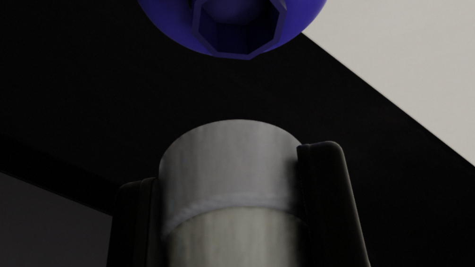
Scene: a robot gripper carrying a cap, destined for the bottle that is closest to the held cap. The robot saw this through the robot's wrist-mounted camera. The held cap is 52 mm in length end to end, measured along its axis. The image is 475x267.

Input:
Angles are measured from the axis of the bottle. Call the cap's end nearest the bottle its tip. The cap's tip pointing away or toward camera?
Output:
toward
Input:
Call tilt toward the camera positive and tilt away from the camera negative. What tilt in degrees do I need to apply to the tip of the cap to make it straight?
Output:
-3°
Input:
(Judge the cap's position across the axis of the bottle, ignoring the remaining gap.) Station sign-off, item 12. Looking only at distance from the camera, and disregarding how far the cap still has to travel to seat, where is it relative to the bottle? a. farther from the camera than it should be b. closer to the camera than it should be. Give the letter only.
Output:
a
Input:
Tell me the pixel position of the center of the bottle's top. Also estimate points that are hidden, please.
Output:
[238, 21]
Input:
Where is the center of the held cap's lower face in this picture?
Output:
[234, 168]
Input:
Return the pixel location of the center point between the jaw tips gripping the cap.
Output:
[238, 195]
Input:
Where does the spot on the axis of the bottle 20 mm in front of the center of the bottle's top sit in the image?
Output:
[243, 86]
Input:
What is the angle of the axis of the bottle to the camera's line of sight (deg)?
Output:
34°
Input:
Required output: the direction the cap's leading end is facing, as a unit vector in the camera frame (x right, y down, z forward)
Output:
[-0.05, -0.75, 0.66]
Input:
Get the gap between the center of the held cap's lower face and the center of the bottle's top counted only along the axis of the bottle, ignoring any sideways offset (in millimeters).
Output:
33.6 mm
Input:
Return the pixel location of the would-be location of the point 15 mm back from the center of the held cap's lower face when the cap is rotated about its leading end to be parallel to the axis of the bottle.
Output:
[238, 245]
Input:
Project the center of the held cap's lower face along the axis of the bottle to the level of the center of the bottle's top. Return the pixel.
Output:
[227, 47]
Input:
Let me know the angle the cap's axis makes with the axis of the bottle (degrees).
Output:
3°
